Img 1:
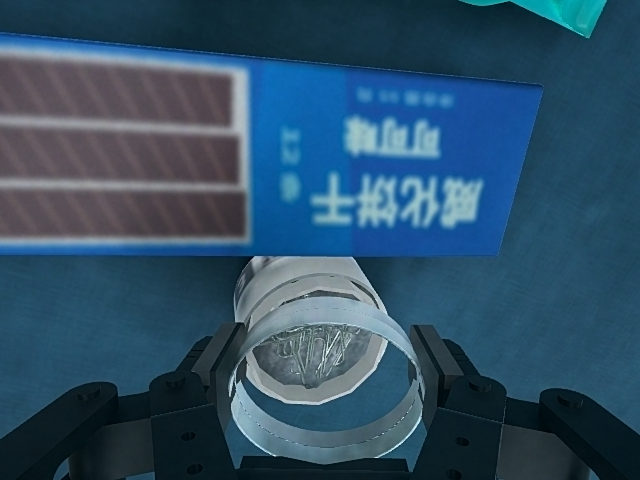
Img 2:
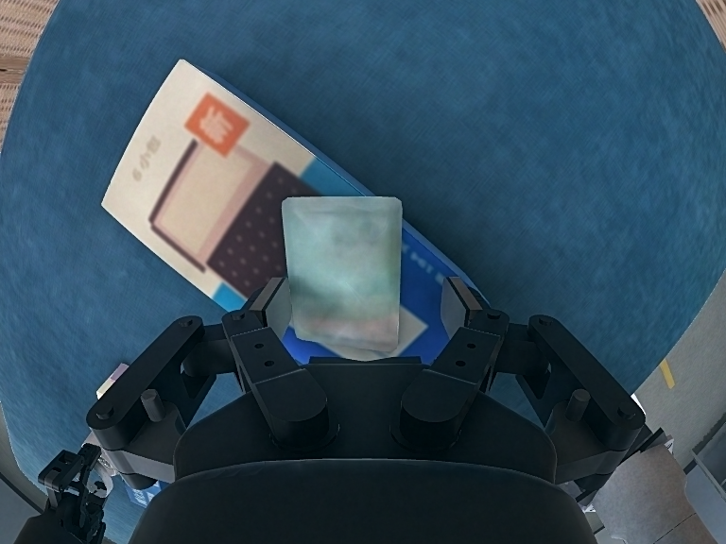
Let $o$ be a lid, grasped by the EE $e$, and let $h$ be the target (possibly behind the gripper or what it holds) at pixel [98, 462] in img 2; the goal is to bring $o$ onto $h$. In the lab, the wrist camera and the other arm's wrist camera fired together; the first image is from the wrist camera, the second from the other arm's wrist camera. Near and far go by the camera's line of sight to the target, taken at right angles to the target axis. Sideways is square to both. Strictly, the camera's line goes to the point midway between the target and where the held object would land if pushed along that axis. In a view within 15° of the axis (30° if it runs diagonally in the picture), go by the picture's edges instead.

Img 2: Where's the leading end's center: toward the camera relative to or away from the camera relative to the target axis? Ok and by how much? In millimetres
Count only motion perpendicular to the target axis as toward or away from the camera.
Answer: Toward, 2.0 mm
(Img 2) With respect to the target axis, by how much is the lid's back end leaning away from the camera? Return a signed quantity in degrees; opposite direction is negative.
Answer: -9
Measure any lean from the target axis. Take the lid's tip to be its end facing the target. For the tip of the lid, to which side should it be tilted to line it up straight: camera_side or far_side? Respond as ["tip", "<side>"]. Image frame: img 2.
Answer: ["tip", "camera_side"]
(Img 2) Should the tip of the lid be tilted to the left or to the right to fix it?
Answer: The tip should be tilted to the left.
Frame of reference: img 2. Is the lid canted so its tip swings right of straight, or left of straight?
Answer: Right
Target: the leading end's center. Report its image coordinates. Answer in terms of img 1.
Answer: (326, 370)
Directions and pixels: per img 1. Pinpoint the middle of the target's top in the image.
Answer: (318, 349)
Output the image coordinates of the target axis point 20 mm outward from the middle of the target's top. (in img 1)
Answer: (332, 387)
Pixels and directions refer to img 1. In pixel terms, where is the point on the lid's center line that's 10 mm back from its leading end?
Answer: (326, 393)
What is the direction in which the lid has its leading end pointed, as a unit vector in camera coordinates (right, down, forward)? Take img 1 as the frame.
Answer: [0.02, -0.45, 0.89]
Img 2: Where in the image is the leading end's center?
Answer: (94, 471)
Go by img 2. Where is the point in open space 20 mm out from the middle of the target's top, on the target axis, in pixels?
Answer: (90, 474)
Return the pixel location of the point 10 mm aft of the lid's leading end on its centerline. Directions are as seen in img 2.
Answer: (89, 476)
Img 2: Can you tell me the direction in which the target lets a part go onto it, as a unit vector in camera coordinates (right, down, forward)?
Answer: [-0.01, -0.35, 0.94]
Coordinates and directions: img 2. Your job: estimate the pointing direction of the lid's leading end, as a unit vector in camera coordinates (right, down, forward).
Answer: [0.01, -0.12, 0.99]
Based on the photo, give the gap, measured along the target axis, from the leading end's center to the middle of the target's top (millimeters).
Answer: 14.8 mm
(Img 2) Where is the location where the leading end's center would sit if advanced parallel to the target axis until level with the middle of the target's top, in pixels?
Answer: (100, 462)
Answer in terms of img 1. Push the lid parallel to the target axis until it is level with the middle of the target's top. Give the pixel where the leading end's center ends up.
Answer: (317, 343)
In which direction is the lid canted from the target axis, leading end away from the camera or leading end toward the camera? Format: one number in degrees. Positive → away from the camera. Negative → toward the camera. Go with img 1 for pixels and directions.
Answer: 0
